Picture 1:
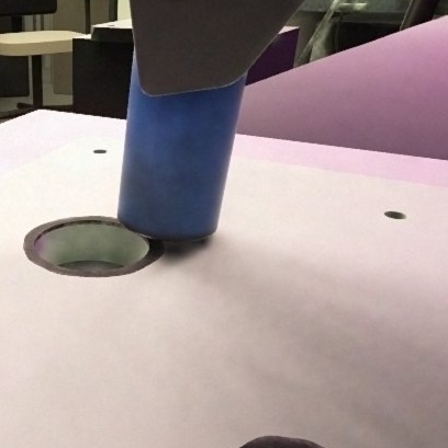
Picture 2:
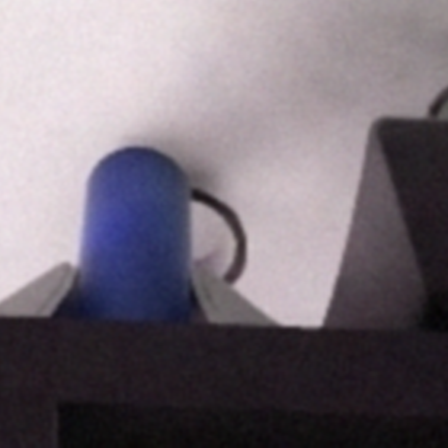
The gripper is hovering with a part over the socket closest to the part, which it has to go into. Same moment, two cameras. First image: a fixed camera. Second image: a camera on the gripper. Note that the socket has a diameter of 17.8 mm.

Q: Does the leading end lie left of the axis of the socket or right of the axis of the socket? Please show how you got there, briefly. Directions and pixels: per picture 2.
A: Leading end at [137, 192], socket at [177, 249]
Gap along the axis ≈ 1.7 mm
Pushed straight in, it lands at [138, 185]
Its miss has a component of 38.1 px left
Scale that way ≈ 6.45 px/mm
Offset = 38.1 / 6.45 = 5.9 mm
So: left
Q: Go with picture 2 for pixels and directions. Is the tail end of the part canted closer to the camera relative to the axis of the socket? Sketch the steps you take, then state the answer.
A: If it were straight, the part would be seen about 37° from end-on
It's seen about 34° from end-on
Its tail end leans 37 - 34 = 3° closer to the camera, so its leading end points farther from the camera
So: yes
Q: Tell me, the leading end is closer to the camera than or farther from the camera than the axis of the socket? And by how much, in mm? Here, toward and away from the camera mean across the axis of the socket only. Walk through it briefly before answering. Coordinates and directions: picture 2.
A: Picture 2: leading end at [137, 192], socket at [177, 249]
Picture 1: leading end at [166, 222], socket at [91, 243]
Let g be the gap along the axis, d the offset away from picture 2's camera, and s the offset to the right in picture 2
s ≈ -5.9 mm
In picture 2 it looks -7.8 mm out along the axis: 0.64 g + 0.77 d + 0.02 s = -7.8
In picture 1 it looks 3.6 mm out along the axis: 0.9 g + 0.05 d - 0.44 s = 3.6
Solving: g = 1.8 mm, d = -11.4 mm
So: 11.4 mm closer
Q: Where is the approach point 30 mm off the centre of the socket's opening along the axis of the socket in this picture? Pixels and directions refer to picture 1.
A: [93, 43]
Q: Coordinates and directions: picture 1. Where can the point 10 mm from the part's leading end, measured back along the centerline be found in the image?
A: [174, 162]
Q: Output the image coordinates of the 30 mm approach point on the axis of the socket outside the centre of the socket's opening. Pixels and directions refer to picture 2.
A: [184, 415]
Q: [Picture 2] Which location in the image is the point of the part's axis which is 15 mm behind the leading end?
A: [135, 259]
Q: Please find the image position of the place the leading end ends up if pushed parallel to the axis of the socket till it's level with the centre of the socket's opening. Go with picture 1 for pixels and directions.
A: [165, 231]
